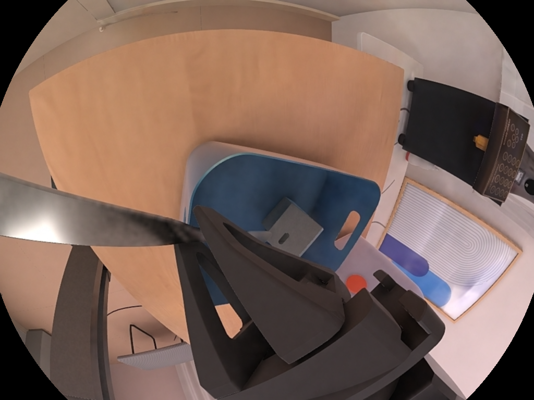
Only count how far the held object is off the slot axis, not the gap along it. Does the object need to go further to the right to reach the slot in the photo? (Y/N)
Y
